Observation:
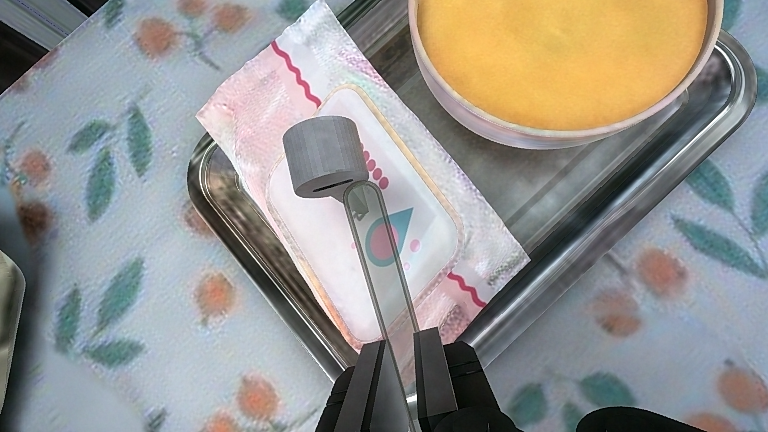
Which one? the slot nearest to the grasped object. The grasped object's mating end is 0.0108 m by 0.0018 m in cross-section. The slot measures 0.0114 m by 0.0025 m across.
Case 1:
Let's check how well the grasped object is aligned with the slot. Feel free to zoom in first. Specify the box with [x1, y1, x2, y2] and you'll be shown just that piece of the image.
[260, 120, 430, 290]
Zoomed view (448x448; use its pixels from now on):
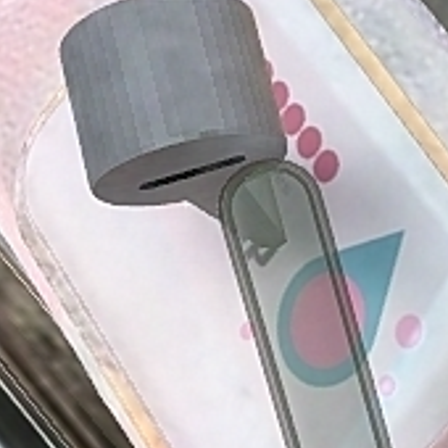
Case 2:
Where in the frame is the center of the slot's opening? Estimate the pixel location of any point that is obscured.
[192, 173]
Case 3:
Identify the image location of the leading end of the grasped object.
[257, 160]
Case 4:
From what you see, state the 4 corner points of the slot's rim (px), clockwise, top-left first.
[135, 186], [243, 154], [247, 160], [143, 191]
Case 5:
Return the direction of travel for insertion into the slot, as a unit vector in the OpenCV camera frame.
[-0.26, -0.95, 0.17]
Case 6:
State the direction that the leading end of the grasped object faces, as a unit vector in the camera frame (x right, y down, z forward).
[-0.27, -0.96, -0.01]
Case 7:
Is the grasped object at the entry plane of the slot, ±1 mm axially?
yes
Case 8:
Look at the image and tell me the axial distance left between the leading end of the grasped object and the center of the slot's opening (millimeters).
0.5 mm
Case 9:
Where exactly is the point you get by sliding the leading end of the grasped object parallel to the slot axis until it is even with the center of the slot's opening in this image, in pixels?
[256, 155]
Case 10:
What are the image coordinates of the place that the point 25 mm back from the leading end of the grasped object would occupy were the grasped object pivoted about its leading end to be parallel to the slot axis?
[320, 400]
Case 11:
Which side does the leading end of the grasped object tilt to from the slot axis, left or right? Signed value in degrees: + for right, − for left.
-1
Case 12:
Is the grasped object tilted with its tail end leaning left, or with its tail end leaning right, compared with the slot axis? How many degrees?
right, 1°
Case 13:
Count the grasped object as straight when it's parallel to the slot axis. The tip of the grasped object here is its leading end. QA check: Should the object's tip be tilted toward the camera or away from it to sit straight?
The tip should be tilted 10° away from the camera.
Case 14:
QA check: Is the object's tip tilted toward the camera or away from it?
The tip is tilted 10° toward the camera.
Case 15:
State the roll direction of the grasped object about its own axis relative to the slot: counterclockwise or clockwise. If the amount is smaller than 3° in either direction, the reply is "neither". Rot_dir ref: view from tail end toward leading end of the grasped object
clockwise
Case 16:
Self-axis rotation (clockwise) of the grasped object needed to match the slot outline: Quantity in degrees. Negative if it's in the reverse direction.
-15
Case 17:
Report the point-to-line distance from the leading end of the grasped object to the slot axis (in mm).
6.8 mm
